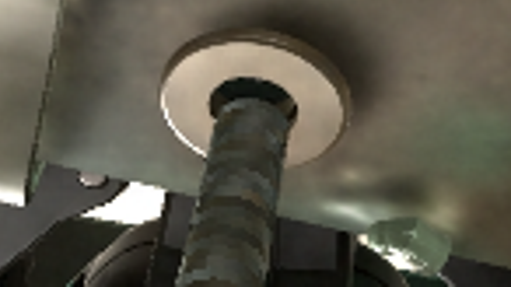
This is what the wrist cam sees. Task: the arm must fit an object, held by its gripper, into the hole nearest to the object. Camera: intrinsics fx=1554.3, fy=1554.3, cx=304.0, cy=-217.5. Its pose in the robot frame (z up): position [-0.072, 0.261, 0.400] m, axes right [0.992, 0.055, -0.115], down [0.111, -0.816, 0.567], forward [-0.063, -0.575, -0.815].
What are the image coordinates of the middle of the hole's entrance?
[253, 108]
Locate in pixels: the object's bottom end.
[252, 125]
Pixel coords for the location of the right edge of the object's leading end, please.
[290, 132]
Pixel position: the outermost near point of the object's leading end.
[258, 94]
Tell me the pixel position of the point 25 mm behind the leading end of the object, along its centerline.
[223, 272]
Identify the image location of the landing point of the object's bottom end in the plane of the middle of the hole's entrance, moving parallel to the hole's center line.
[257, 96]
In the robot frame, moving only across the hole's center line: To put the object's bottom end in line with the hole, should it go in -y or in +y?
-y
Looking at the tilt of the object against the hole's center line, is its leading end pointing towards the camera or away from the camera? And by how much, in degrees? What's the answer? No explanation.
Away, 10°
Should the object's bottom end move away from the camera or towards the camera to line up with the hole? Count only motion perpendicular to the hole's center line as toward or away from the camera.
Away
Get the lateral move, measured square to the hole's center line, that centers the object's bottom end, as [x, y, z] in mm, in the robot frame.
[-0.5, -2.2, 0.0]
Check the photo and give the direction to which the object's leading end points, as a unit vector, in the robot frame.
[-0.01, -0.17, -0.99]
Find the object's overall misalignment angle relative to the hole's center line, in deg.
10°
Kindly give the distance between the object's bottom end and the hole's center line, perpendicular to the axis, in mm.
2.3 mm
